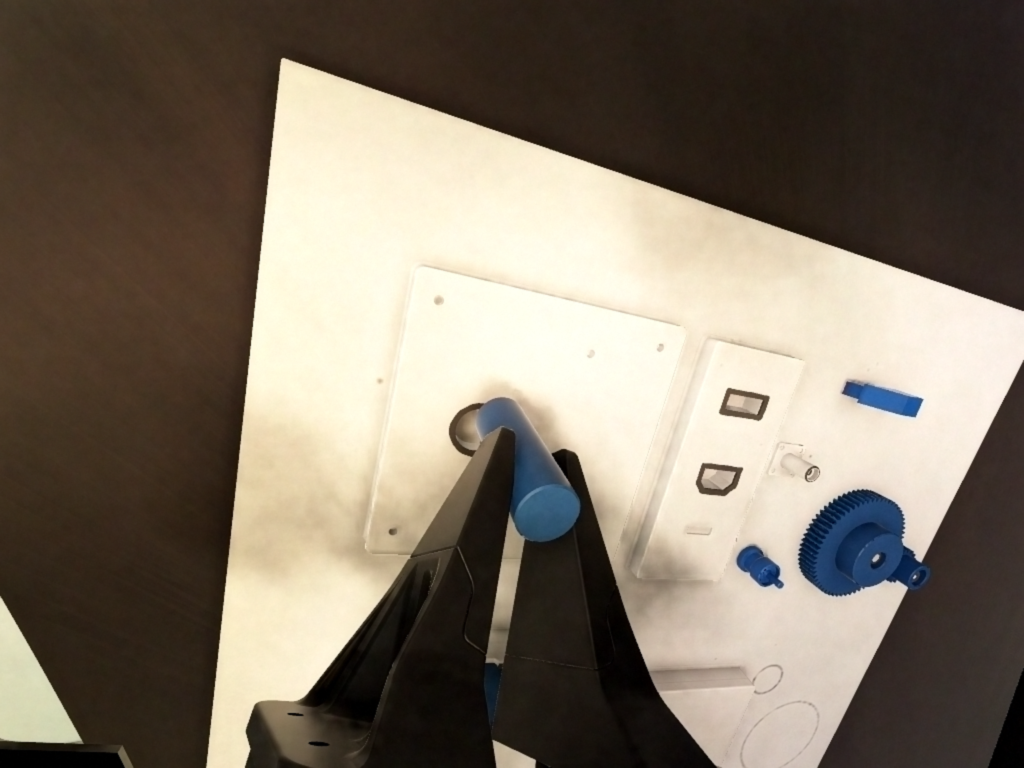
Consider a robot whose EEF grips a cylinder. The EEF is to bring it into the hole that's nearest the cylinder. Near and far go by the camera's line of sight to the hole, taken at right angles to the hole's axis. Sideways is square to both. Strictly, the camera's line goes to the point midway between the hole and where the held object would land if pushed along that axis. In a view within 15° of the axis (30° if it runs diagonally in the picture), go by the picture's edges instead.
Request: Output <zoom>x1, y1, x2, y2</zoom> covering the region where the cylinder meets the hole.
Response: <zoom>380, 270, 620, 510</zoom>
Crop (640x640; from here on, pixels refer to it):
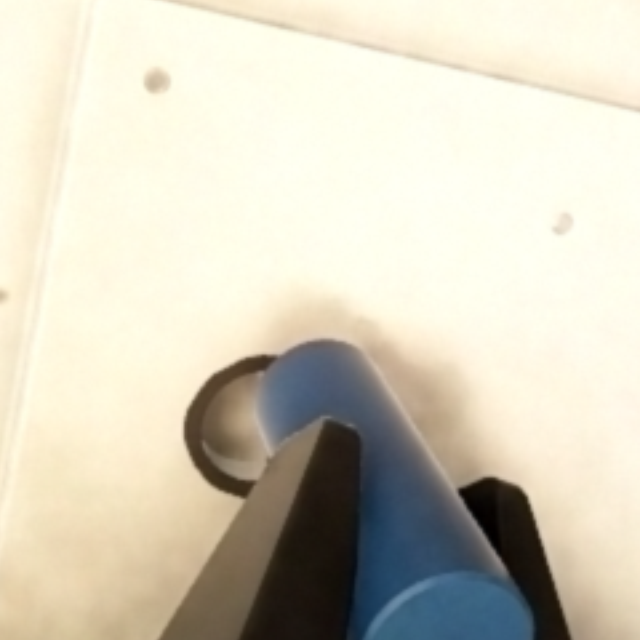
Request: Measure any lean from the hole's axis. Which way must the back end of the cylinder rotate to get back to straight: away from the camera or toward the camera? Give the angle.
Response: Toward the camera, 5°
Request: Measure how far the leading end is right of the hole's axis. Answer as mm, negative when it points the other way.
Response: 8.4
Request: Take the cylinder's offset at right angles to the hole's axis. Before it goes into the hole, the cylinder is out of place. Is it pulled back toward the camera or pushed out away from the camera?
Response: Pulled back
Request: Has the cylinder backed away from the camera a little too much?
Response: No
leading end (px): (318, 397)
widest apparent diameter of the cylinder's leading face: 132 px
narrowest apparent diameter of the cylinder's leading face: 114 px
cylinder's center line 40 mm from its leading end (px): (417, 591)
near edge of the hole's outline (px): (233, 379)
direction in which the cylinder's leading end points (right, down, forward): [-0.25, -0.38, 0.89]
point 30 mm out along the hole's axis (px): (308, 523)
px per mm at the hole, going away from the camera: 6.4
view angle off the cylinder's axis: 30 degrees
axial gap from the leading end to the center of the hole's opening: 24.0 mm
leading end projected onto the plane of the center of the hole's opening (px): (278, 336)
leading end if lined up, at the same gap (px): (297, 501)
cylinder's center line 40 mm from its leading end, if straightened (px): (419, 553)
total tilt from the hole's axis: 6 degrees
